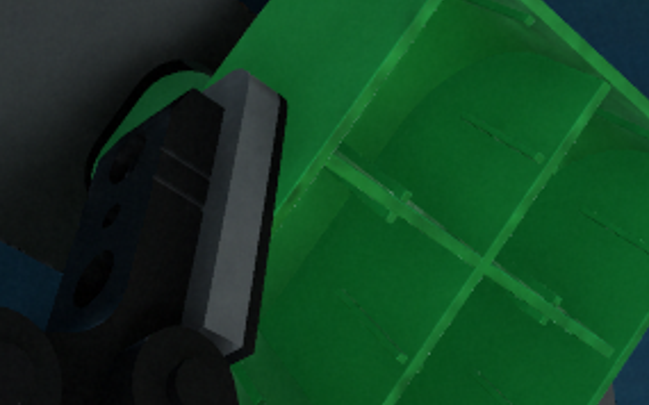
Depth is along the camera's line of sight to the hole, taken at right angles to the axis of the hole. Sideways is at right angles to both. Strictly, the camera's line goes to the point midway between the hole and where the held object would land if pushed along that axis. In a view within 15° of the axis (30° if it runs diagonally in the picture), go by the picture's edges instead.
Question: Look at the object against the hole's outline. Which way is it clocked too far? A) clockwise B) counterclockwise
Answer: B
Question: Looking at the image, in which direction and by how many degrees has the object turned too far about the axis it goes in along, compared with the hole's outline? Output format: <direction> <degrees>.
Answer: counterclockwise 2
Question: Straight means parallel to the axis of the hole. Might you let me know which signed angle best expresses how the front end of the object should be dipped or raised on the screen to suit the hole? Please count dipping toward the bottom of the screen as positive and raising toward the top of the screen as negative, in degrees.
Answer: +7°
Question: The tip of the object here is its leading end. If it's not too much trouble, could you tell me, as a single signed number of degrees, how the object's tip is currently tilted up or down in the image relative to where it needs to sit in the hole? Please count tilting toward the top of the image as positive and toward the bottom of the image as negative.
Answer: +7°
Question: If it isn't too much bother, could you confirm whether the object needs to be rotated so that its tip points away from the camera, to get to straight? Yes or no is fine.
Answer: No
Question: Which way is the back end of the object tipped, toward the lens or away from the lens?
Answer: Toward the lens
